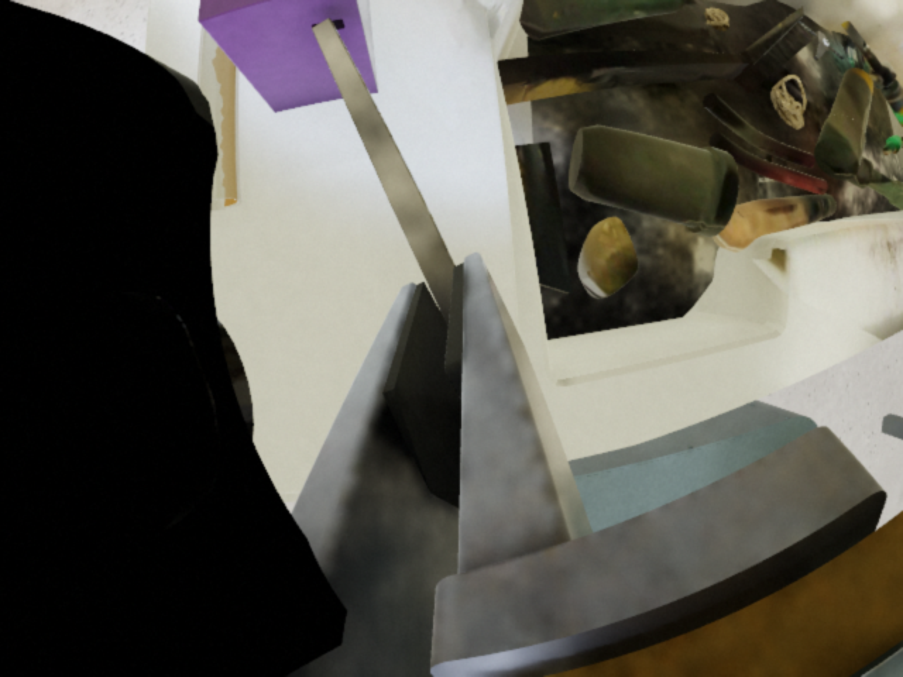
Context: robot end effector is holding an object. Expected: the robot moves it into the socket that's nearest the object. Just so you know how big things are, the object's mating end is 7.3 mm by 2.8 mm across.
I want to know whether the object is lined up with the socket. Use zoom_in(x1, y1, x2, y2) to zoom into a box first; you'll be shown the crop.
zoom_in(250, 0, 400, 150)
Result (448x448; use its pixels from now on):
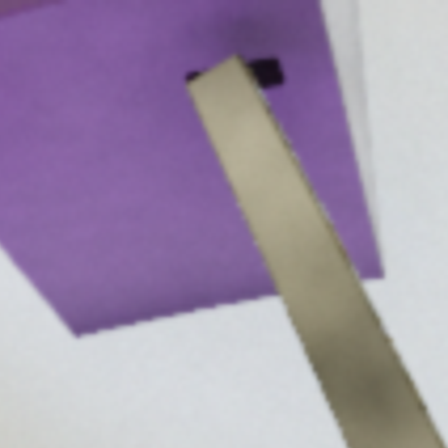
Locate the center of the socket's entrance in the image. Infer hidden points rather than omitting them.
x=234, y=79
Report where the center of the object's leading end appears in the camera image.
x=215, y=73
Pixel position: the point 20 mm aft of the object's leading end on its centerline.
x=287, y=220
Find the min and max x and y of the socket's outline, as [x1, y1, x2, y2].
[182, 56, 286, 102]
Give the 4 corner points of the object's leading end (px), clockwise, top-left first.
x=183, y=83, x=237, y=51, x=248, y=64, x=194, y=95
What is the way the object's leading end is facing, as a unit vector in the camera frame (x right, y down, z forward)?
[-0.42, -0.90, -0.11]
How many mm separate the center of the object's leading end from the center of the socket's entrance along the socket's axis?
5.8 mm
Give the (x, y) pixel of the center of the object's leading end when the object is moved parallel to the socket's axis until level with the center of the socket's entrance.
x=214, y=30
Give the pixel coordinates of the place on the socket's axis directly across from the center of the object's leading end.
x=237, y=121
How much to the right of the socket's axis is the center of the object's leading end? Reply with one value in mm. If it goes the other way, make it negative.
-1.9
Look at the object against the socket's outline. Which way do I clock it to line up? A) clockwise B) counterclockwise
A
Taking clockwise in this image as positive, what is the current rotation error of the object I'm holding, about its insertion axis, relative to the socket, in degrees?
-12°
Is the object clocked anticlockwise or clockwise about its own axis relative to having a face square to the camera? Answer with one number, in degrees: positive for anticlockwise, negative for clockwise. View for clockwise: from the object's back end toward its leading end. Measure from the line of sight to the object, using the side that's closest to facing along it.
9
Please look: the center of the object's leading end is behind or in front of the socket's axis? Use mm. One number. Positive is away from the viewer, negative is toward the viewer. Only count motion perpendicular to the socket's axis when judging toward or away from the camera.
-9.2
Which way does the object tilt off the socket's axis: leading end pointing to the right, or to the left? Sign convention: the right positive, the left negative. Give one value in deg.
-17
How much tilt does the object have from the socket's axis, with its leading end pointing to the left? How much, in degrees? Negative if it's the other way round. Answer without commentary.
17
